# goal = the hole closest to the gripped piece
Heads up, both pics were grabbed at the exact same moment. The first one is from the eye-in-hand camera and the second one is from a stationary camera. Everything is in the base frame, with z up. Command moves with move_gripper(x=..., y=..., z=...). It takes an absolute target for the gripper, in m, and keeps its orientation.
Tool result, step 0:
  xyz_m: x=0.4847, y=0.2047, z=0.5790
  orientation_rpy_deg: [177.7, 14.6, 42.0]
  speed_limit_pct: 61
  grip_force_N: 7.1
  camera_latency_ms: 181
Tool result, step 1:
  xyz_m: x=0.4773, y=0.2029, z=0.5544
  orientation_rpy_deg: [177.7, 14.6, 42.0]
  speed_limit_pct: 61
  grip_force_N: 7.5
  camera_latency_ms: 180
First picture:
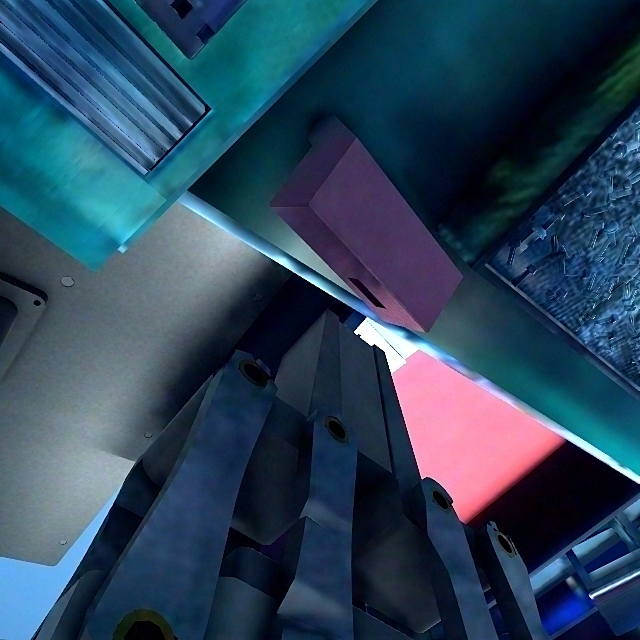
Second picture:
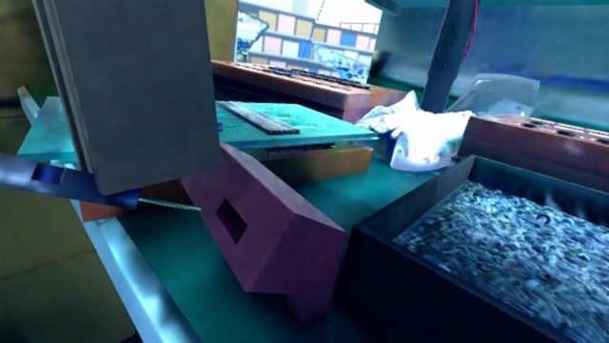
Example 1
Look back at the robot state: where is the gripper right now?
x=0.4773, y=0.2029, z=0.5544

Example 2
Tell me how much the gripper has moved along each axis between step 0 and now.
x=-0.0074, y=-0.0018, z=-0.0246
